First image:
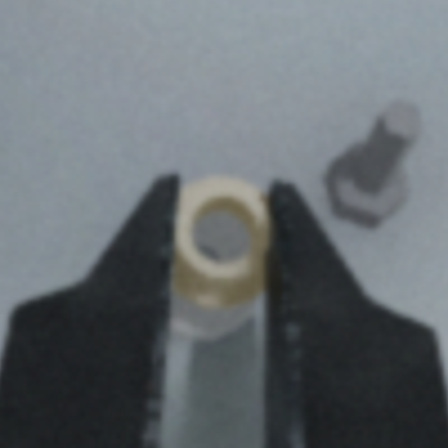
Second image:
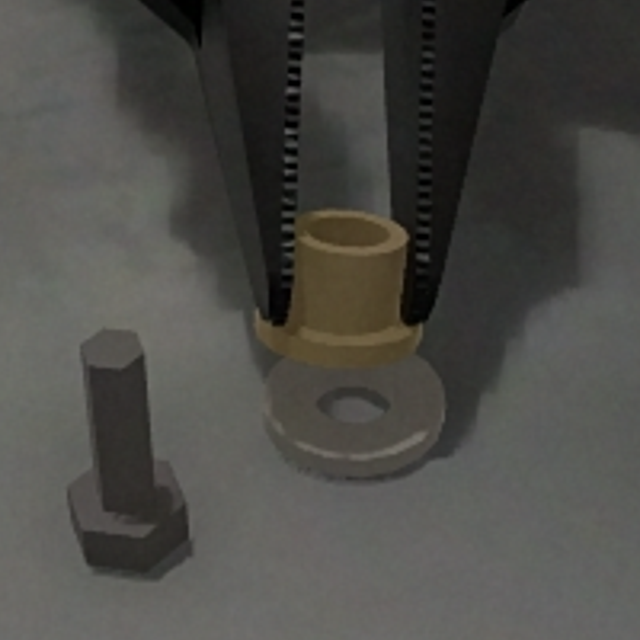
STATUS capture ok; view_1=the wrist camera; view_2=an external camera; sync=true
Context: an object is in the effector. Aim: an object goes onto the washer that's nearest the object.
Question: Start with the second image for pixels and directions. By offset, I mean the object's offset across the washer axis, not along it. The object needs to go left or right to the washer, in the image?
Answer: Right
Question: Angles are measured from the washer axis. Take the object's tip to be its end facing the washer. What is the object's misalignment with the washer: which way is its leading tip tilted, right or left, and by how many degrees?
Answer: Left, 3 degrees
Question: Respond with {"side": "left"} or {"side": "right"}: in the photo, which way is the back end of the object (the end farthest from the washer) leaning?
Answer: {"side": "right"}
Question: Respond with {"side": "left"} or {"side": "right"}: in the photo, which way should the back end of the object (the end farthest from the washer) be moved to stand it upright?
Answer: {"side": "left"}
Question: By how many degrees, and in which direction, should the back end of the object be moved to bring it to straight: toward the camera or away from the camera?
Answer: 15°, toward the camera
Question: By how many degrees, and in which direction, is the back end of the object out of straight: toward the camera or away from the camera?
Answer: 15°, away from the camera
